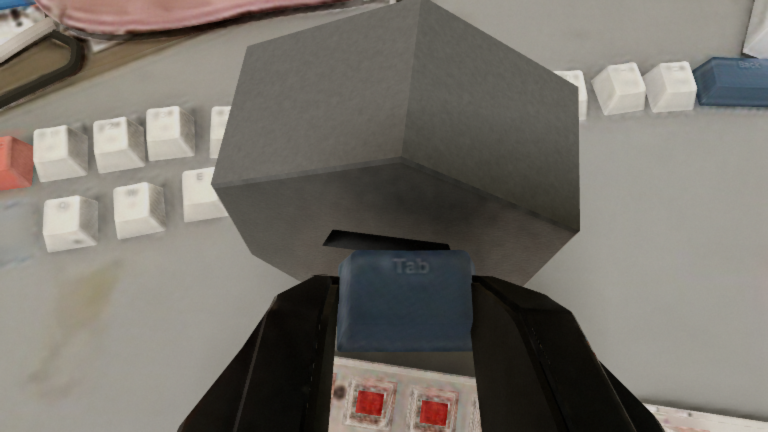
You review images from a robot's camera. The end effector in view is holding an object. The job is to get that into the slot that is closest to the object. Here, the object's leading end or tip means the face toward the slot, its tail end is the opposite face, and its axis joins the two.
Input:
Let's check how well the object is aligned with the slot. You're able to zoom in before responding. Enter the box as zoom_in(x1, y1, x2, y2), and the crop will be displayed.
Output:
zoom_in(230, 72, 590, 432)
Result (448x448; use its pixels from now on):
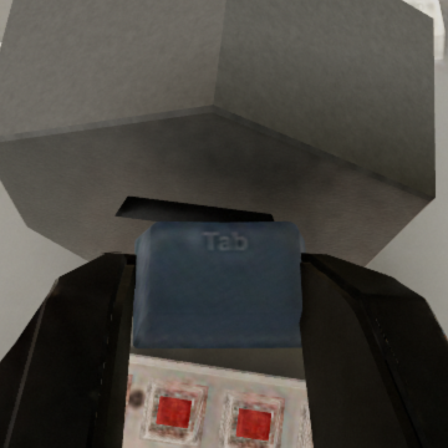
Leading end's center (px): [222, 227]
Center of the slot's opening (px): [198, 216]
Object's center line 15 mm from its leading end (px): [225, 320]
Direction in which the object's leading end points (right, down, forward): [-0.01, -0.90, 0.43]
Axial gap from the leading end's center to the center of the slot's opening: 4.4 mm
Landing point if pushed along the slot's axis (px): [225, 200]
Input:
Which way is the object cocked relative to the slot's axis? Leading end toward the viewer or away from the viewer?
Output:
Away
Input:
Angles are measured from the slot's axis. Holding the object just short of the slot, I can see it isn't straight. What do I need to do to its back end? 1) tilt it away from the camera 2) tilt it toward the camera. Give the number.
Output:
1
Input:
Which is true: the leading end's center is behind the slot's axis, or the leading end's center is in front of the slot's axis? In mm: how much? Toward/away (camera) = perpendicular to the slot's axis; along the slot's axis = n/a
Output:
In front, 8.9 mm
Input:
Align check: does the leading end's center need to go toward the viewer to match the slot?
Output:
No
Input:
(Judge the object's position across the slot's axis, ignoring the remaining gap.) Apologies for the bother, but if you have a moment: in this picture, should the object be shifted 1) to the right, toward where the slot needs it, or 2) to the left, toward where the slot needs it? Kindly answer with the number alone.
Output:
2
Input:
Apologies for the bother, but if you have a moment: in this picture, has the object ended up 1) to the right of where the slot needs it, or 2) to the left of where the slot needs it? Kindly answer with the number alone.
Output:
1
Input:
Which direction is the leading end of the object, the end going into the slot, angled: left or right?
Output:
left
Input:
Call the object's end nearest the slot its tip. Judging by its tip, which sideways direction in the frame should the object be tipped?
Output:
Right
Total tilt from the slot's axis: 8 degrees
